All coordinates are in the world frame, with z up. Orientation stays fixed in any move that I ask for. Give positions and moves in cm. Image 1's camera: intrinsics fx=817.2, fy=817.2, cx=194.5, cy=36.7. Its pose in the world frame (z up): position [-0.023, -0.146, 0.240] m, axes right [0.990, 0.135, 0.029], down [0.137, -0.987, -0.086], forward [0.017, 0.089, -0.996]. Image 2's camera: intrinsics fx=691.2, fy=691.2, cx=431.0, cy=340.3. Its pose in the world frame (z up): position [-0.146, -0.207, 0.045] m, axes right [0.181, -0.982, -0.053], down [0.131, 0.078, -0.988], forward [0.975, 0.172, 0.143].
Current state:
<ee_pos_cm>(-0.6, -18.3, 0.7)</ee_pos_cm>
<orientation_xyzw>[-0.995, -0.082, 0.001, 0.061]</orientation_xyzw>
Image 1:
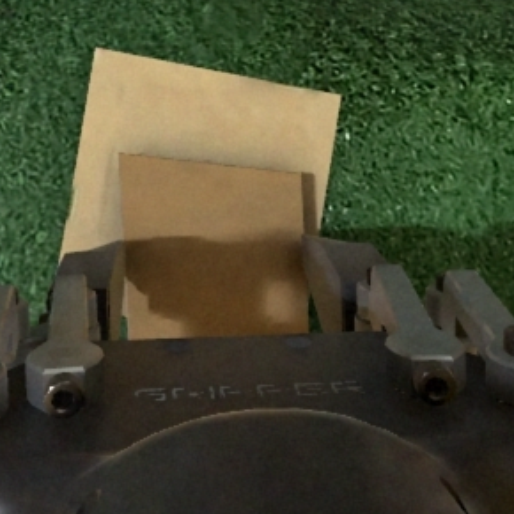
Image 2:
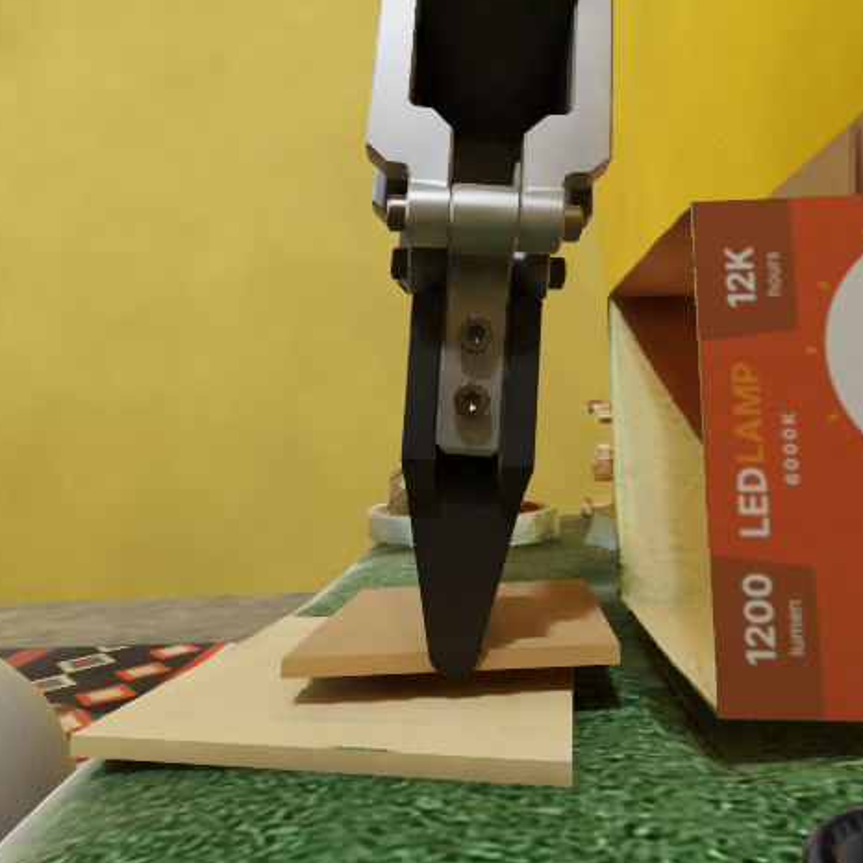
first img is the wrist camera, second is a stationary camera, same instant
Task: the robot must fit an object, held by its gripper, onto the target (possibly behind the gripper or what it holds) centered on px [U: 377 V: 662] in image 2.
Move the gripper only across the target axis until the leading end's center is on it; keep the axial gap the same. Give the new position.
(-1.2, -16.8, 0.7)

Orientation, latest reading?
[-0.995, -0.082, 0.001, 0.061]
